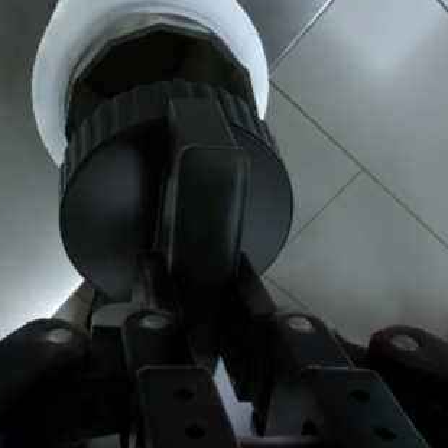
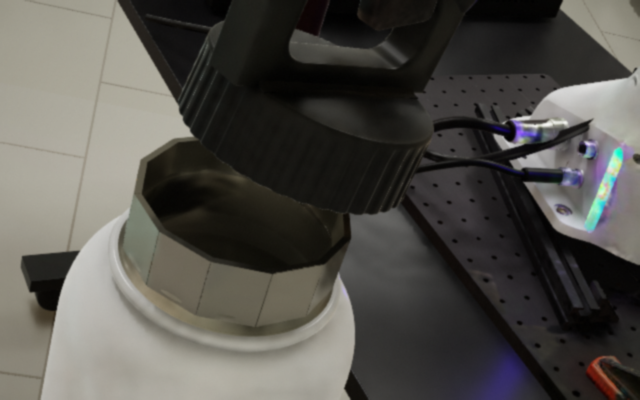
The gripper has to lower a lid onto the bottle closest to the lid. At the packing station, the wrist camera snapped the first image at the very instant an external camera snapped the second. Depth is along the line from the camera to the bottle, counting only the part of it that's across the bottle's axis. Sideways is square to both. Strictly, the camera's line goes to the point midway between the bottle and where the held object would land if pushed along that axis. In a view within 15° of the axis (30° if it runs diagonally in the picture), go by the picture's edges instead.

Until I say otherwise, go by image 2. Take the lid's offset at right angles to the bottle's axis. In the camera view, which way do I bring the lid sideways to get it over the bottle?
To the left
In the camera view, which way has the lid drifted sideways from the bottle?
To the right
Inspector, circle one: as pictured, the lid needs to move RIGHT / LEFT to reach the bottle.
Left
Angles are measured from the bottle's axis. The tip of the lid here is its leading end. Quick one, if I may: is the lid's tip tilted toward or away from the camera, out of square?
Toward
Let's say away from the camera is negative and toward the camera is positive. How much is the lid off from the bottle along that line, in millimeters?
-12.4 mm
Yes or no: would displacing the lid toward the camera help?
Yes
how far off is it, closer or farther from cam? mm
farther, 12.4 mm
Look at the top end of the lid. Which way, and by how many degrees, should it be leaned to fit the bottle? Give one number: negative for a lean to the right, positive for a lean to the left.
+7°
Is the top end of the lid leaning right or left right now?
Right
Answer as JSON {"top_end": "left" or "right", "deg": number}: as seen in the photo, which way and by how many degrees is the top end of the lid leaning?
{"top_end": "right", "deg": 7}
